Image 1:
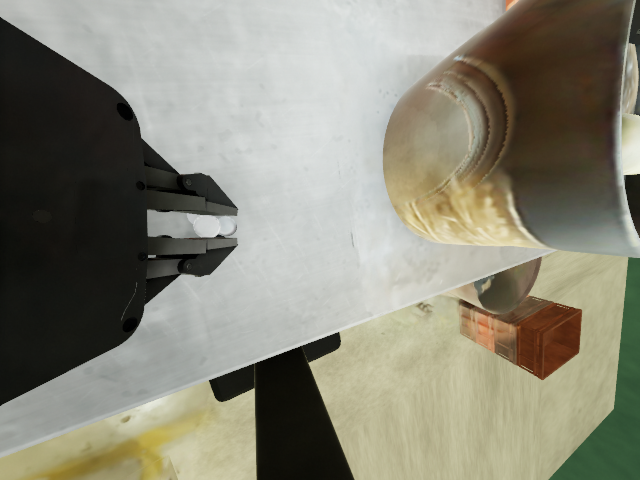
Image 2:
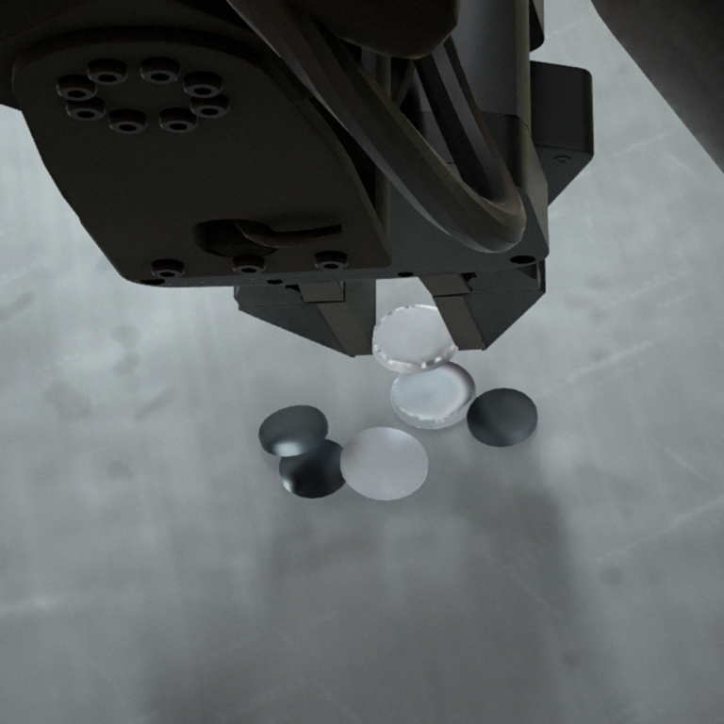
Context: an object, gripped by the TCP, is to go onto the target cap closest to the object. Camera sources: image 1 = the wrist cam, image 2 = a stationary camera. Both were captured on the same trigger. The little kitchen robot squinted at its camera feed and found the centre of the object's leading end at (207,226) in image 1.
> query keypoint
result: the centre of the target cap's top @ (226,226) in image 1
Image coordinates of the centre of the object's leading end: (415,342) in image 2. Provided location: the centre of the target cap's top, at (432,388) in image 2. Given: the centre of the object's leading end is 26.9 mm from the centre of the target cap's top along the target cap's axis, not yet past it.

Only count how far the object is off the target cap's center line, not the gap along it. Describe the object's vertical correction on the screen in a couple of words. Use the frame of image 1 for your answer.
Move it down
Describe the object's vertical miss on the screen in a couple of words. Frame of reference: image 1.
Too far up
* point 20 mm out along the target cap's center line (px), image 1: (223,227)
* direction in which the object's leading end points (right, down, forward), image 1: [-0.40, -0.09, 0.91]
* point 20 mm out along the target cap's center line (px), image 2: (425,328)
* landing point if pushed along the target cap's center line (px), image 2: (425,424)
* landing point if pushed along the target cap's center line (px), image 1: (213,225)
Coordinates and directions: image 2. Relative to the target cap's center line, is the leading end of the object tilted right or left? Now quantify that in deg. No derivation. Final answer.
0°
